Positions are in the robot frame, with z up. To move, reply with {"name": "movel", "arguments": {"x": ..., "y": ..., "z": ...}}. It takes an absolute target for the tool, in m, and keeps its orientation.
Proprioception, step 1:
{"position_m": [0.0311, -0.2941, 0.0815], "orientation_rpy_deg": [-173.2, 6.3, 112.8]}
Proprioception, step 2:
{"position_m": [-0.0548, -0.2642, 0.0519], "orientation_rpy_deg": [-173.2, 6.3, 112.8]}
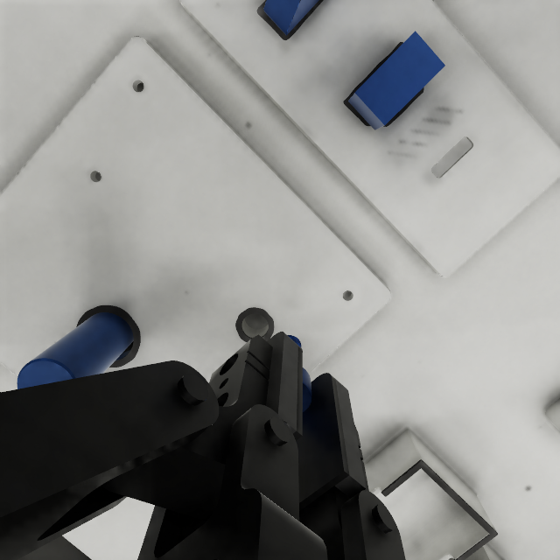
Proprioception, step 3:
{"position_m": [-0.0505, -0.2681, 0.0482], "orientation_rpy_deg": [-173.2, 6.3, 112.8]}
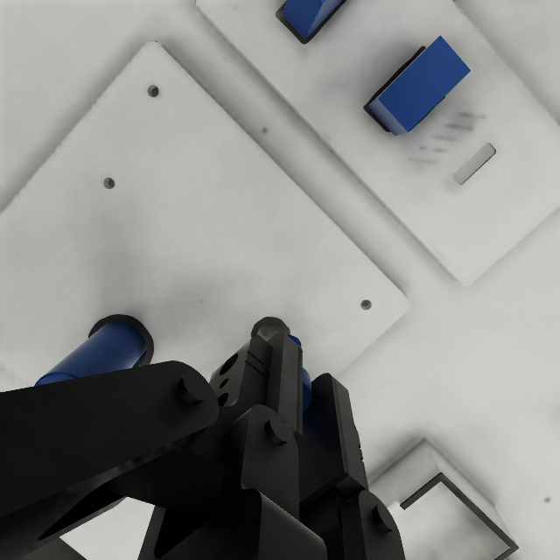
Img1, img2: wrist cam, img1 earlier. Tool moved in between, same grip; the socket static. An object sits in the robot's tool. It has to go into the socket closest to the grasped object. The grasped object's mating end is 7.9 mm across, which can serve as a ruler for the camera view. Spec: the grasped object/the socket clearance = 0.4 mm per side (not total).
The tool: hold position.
{"name": "movel", "arguments": {"x": -0.0505, "y": -0.2681, "z": 0.0482}}
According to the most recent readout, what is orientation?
[-173.2, 6.3, 112.8]
